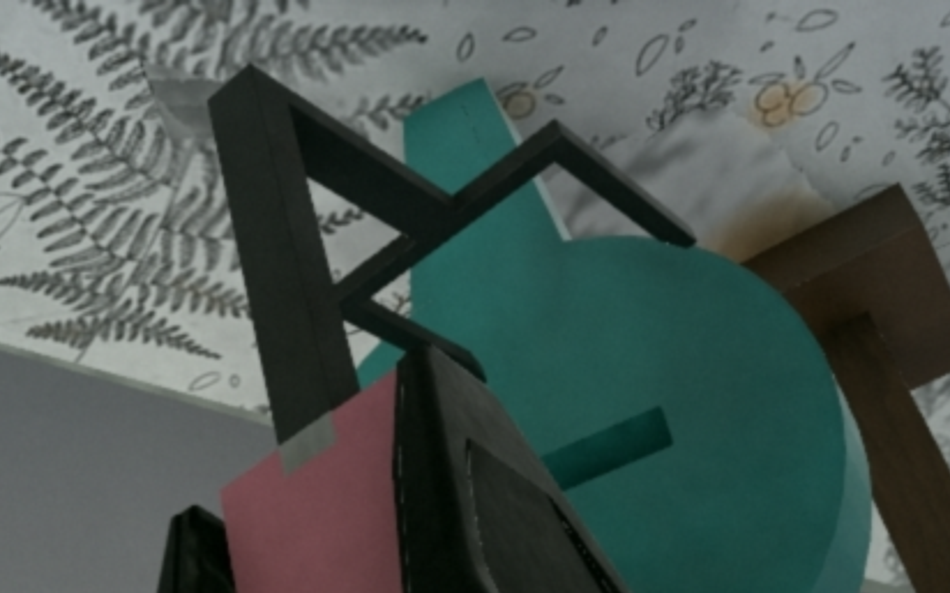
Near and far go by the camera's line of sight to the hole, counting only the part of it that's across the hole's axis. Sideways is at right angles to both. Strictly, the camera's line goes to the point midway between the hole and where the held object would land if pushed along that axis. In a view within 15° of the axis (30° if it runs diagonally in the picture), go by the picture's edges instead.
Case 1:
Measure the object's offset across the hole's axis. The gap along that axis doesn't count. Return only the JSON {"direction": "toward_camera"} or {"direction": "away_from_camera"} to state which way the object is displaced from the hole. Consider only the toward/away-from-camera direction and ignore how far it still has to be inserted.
{"direction": "away_from_camera"}
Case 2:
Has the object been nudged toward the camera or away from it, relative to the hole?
Away from it
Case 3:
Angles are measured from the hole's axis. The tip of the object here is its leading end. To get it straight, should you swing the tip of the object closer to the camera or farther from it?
closer
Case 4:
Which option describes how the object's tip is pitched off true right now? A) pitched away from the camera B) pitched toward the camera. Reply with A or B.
A
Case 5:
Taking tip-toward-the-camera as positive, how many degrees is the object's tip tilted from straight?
-4 degrees
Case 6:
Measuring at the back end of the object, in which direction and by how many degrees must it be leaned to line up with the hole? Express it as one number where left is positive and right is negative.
-15°
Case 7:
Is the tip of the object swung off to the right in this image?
Yes.
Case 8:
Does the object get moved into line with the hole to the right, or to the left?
left
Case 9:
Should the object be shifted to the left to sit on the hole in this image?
Yes
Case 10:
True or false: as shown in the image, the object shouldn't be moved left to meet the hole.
False
